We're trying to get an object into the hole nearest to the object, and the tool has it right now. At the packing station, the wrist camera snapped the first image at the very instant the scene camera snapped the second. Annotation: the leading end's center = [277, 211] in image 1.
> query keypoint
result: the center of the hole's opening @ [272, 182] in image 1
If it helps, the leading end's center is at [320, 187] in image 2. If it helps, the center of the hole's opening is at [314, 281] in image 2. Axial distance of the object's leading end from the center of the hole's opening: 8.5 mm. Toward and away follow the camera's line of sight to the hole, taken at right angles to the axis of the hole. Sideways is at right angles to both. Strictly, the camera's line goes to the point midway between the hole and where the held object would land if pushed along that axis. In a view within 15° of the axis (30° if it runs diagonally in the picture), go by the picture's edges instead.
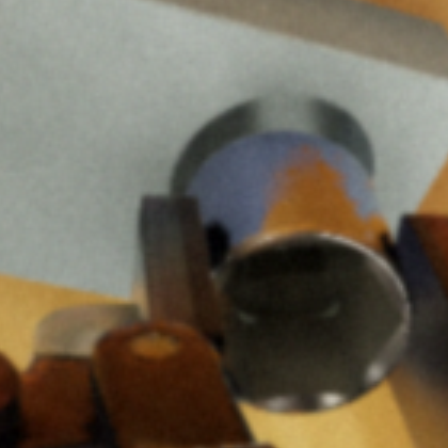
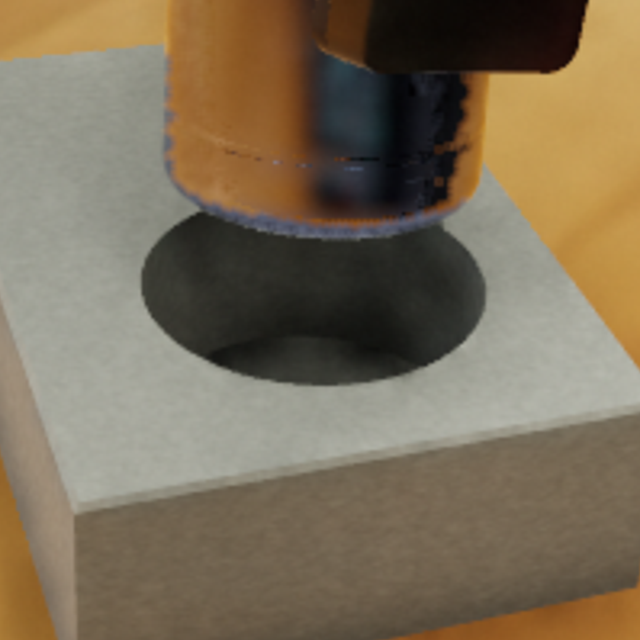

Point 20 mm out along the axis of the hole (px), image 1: [307, 271]
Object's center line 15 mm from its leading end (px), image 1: [289, 270]
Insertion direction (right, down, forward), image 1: [-0.13, -0.56, 0.82]
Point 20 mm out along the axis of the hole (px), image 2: [325, 80]
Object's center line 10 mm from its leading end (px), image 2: [327, 76]
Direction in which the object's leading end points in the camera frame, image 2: [-0.07, 0.94, 0.35]
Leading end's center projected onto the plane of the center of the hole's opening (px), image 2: [316, 269]
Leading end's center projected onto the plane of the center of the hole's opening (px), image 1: [263, 176]
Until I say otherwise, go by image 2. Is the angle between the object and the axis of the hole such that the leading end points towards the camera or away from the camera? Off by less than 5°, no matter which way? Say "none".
Towards
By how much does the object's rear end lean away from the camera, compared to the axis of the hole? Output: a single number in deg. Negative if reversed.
11
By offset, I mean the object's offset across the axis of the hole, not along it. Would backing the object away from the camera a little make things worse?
Yes
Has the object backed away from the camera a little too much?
Yes
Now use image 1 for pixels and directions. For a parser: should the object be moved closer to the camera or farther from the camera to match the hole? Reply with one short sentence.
It should be moved farther from the camera.
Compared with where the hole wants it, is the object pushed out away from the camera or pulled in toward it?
Pulled in
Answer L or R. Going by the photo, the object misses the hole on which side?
L
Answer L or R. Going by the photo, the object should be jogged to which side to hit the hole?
R
